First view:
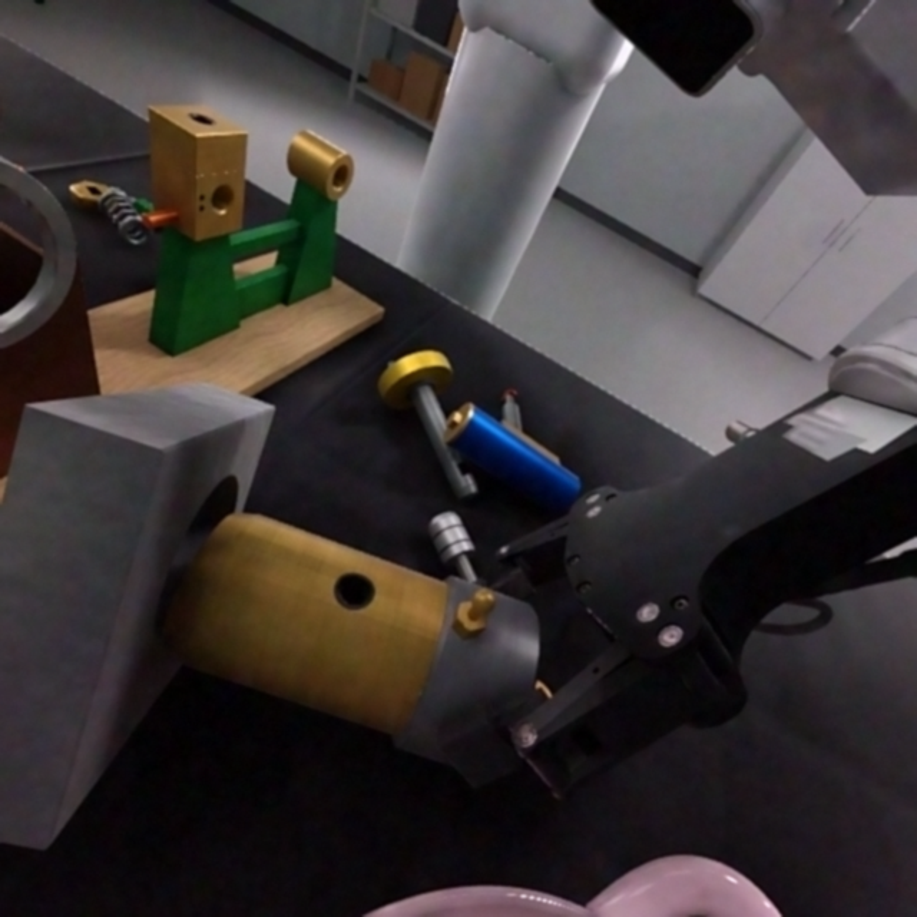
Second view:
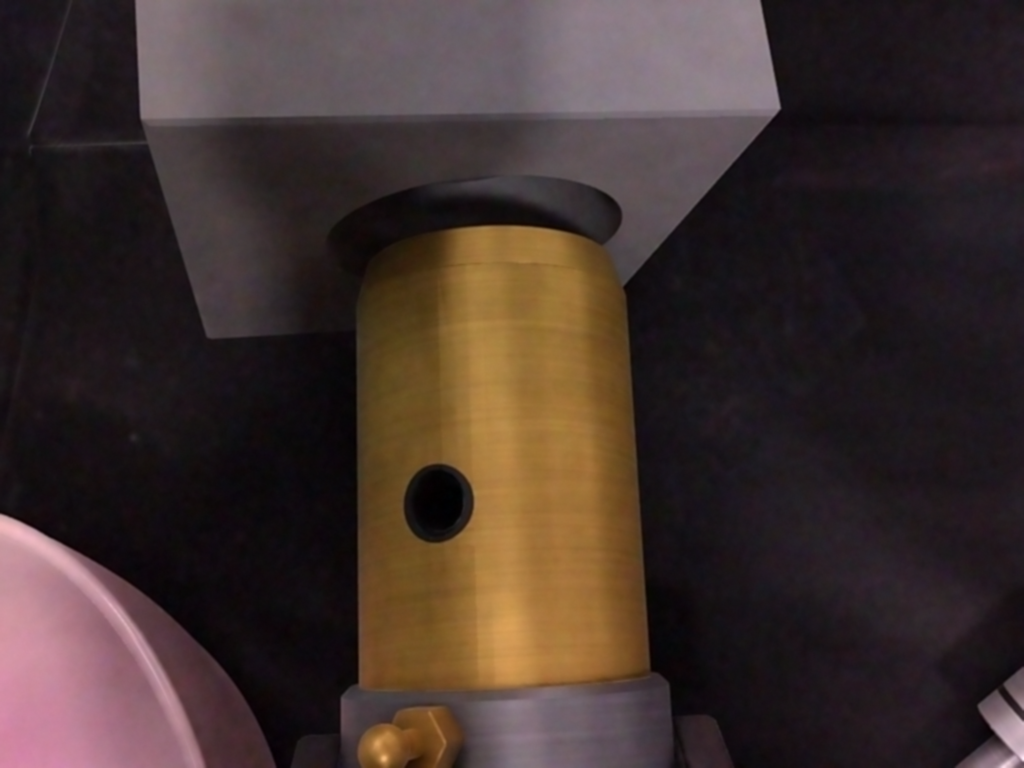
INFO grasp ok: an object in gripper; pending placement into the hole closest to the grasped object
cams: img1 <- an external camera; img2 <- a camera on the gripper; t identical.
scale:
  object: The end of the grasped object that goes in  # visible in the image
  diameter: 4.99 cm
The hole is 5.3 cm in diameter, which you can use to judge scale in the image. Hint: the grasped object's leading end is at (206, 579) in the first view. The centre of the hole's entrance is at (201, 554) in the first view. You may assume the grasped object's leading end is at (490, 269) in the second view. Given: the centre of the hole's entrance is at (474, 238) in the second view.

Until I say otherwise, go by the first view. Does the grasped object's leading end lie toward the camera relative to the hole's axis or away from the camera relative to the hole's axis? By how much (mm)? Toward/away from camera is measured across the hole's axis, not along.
away, 8 mm

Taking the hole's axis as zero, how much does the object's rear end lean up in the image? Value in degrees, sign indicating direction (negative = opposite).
-3

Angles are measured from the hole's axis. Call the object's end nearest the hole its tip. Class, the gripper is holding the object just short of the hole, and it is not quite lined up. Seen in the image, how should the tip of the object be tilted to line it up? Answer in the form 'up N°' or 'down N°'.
down 3°

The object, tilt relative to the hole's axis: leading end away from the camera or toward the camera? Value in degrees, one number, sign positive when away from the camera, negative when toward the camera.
3

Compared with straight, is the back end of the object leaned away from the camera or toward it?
Toward the camera

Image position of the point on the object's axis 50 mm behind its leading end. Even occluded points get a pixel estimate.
(351, 630)

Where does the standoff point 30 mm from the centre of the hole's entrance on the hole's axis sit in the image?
(295, 582)

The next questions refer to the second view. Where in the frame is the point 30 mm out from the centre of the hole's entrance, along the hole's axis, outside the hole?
(493, 401)

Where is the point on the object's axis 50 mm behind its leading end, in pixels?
(500, 536)

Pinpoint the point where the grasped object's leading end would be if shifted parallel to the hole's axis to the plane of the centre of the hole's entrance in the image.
(488, 256)

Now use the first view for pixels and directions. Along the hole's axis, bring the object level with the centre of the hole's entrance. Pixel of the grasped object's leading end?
(198, 577)
